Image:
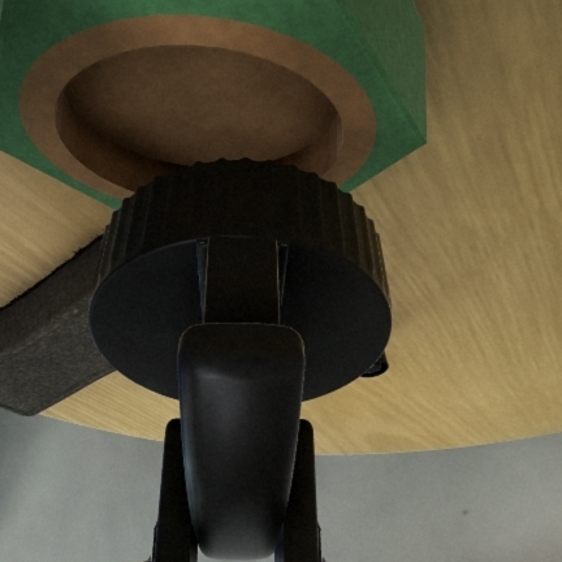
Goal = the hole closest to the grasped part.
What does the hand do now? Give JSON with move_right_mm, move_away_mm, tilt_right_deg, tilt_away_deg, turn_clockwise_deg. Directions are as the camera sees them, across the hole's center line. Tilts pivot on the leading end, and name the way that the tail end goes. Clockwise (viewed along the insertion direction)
{"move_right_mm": -10.9, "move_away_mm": -2.4, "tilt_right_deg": 0, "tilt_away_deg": 22, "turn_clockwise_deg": 0}
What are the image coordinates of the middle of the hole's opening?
x=202, y=144
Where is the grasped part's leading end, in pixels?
x=242, y=271
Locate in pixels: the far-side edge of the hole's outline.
x=204, y=205
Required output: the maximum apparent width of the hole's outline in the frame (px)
291 px
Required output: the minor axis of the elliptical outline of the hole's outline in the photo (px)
158 px
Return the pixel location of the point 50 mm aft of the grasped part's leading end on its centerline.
x=238, y=459
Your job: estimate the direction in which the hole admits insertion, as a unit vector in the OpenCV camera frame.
[0.02, -0.99, 0.14]
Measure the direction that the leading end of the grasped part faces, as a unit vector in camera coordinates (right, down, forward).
[0.00, -0.86, 0.50]
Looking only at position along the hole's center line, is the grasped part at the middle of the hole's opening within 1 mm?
no
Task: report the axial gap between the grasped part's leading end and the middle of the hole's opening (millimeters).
31.6 mm
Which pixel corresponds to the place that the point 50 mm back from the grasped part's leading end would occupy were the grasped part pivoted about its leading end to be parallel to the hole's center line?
x=236, y=475
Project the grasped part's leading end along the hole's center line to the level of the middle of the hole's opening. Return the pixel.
x=245, y=151
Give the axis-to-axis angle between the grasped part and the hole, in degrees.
22°
